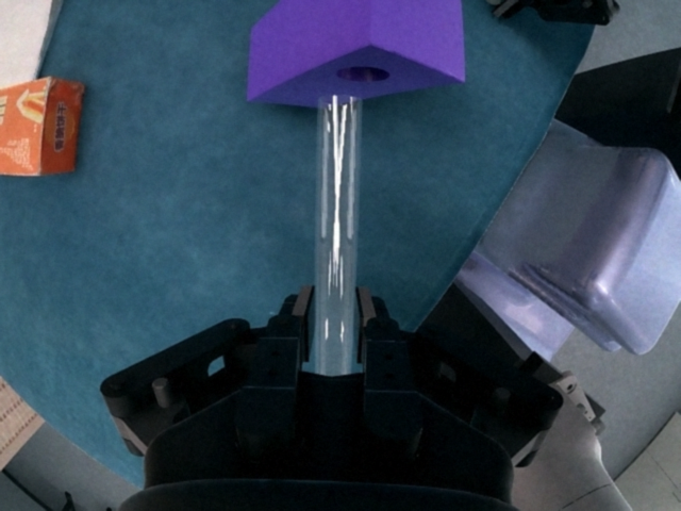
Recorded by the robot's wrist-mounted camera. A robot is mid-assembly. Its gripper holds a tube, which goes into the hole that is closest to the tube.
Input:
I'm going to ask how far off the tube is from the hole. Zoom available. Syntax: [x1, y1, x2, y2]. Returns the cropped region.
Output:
[190, 20, 480, 310]
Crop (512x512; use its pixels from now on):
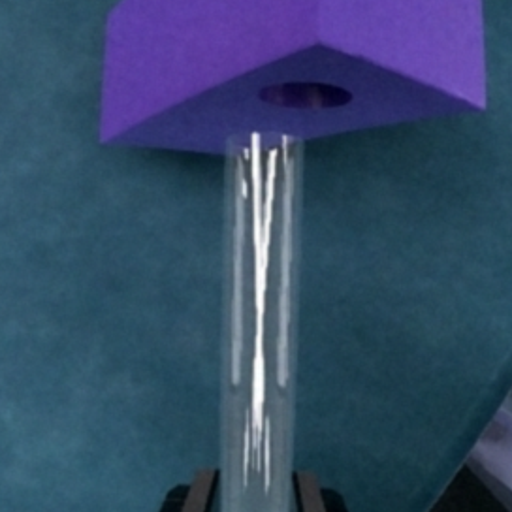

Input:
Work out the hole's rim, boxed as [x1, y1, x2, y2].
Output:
[257, 81, 353, 108]

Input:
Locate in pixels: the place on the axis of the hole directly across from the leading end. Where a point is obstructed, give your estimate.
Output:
(304, 144)

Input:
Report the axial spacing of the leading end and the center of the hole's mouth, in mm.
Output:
13.4 mm

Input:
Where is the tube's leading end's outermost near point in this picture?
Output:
(263, 130)

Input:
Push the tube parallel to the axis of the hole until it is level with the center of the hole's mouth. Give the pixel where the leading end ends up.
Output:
(266, 91)

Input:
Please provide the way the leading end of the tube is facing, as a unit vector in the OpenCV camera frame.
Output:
[0.03, -0.97, -0.25]

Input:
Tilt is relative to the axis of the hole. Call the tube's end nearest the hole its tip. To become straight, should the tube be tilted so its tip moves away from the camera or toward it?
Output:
It should be tilted so its tip moves toward the camera.

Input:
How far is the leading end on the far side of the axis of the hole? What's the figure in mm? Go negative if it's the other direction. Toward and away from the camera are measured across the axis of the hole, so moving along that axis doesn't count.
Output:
-3.5

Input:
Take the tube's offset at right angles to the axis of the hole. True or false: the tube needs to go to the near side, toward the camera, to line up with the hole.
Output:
False

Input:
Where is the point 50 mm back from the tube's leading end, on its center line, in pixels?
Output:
(259, 333)

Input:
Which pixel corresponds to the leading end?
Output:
(264, 140)

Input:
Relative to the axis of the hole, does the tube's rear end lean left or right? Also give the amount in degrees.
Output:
0°

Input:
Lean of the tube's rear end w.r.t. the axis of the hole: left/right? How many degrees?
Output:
0°

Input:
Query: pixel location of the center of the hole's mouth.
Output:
(305, 96)
